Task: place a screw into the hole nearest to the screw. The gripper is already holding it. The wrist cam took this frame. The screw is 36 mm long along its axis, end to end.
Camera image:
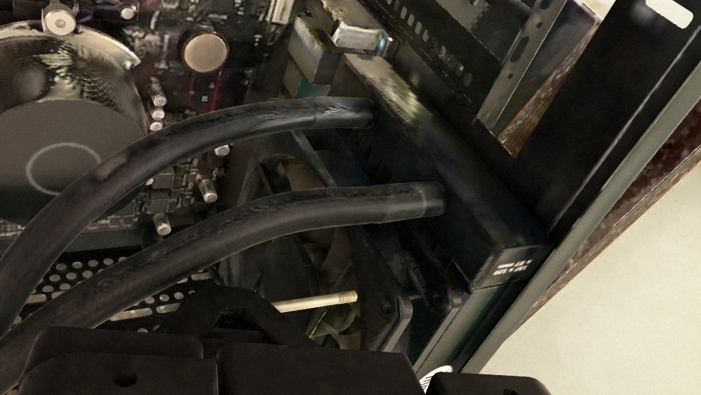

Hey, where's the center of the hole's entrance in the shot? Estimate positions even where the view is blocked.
[387, 307]
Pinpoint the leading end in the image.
[355, 295]
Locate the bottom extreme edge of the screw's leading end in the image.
[356, 301]
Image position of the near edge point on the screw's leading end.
[358, 295]
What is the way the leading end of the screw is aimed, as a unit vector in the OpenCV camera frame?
[0.86, -0.04, 0.51]
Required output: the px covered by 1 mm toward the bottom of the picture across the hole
3.2
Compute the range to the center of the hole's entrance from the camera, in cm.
19.3 cm
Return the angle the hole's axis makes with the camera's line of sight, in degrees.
56
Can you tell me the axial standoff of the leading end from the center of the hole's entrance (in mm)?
13.0
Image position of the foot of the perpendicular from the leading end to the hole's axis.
[353, 314]
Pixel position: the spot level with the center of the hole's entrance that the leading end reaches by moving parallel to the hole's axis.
[389, 289]
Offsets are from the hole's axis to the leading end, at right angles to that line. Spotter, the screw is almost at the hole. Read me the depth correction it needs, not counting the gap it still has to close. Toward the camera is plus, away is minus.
-2.9 mm
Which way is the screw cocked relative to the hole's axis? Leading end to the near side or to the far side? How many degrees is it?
1° to the near side
